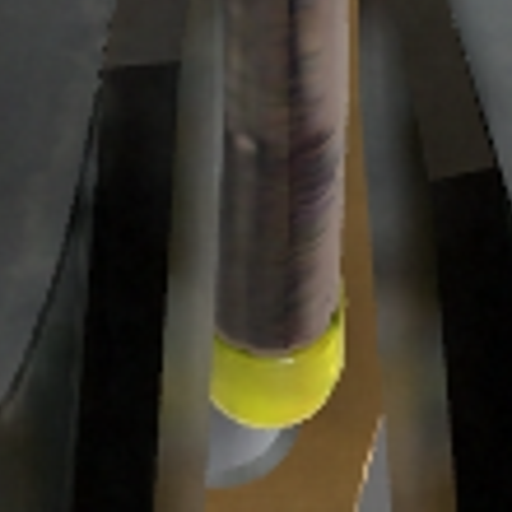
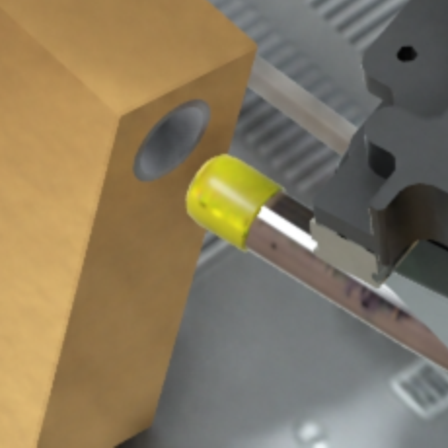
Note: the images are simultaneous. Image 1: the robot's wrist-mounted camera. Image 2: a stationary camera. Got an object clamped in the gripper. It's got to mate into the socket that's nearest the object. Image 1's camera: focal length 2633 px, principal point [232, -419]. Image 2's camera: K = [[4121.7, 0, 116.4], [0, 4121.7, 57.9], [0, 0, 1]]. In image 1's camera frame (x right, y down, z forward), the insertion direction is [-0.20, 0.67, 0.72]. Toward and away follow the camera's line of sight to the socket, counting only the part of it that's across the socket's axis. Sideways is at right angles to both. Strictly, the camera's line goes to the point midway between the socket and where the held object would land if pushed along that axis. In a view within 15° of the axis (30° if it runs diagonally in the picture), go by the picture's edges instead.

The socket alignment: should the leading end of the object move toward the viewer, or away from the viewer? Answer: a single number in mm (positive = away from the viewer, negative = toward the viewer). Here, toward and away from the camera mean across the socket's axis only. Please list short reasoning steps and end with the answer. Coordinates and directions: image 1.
Image 1: leading end at [268, 371], socket at [209, 393]
Image 2: leading end at [201, 181], socket at [172, 140]
Let g be the gap along the axis, d the offset away from image 1's camera, and s the offset to the right in image 1
s ≈ 3.2 mm
In image 1 it looks 3.1 mm out along the axis: 0.47 g + 0.88 d - 0.02 s = 3.1
In image 2 it looks 6.8 mm out along the axis: 0.9 g + 0.31 d - 0.32 s = 6.8
Solving: g = 9.1 mm, d = -1.3 mm
Answer: 1.3
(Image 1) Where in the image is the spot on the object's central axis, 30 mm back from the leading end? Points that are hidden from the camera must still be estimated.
[272, 137]
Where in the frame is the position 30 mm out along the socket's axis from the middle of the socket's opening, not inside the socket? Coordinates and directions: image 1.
[298, 191]
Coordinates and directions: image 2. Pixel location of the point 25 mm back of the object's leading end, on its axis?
[351, 273]
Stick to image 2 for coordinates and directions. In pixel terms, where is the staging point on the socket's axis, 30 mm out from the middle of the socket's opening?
[319, 274]
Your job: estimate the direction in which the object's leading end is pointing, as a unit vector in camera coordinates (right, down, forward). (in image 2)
[-0.80, -0.49, 0.35]
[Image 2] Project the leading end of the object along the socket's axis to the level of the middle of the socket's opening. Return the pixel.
[157, 141]
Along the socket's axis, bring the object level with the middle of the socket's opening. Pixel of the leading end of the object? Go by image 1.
[242, 427]
